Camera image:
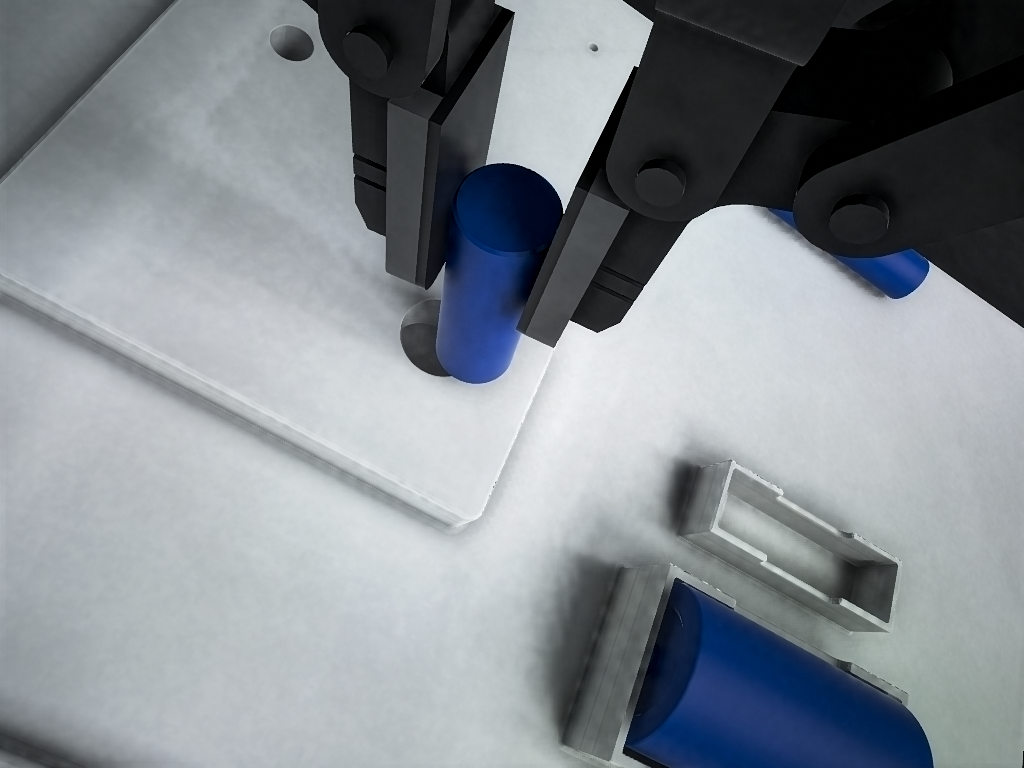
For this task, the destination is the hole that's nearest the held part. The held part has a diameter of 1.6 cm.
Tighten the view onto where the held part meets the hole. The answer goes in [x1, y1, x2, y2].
[260, 150, 680, 570]
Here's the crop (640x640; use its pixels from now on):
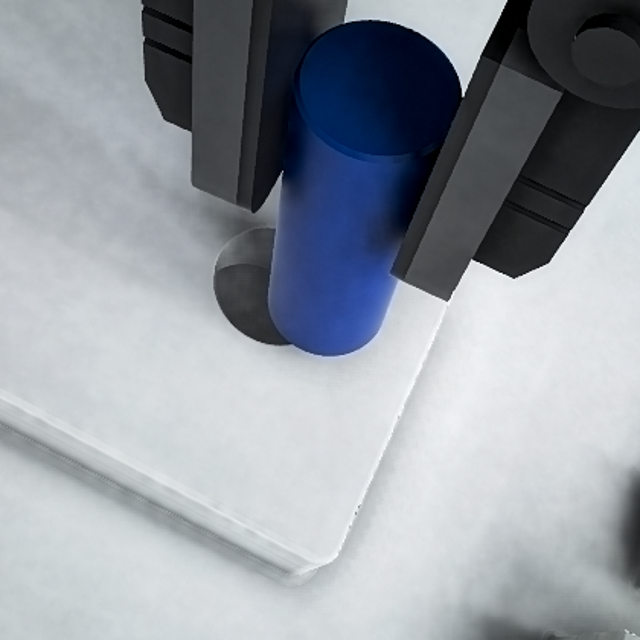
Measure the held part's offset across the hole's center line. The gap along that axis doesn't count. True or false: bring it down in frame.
False
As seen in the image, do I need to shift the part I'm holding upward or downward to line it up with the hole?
upward
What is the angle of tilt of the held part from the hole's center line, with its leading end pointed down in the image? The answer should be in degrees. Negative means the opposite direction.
3.8
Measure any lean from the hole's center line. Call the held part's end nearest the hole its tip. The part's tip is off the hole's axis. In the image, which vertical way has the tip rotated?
Down
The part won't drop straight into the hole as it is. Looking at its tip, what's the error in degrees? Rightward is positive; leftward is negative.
+12.8°
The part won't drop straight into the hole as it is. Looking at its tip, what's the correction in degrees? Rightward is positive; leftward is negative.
-12.8°
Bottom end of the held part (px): (327, 302)
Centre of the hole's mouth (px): (275, 285)
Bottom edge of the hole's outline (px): (273, 344)
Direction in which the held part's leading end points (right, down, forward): [-0.15, 0.37, 0.92]
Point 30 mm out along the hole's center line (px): (348, 192)
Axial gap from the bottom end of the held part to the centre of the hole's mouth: 3.0 mm
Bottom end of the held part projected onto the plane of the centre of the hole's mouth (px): (320, 309)
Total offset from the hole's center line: 7.0 mm
